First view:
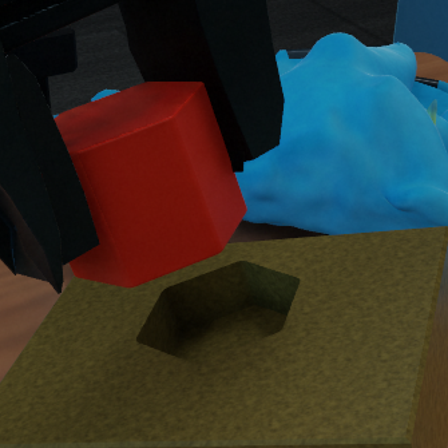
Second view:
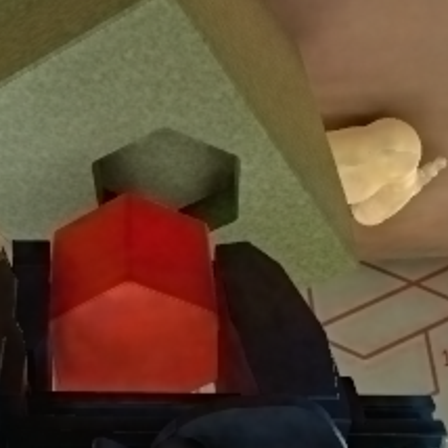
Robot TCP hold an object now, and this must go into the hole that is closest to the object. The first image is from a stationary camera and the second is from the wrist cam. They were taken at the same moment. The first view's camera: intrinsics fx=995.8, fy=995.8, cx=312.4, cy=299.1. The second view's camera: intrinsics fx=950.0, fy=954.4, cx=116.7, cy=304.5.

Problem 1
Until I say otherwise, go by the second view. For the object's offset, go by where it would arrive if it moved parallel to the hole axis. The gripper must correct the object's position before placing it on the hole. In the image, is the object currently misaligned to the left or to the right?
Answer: To the left
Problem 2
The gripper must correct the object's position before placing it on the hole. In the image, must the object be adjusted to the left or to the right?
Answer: To the right
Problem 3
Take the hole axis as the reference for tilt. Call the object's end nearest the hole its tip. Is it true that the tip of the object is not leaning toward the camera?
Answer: Yes
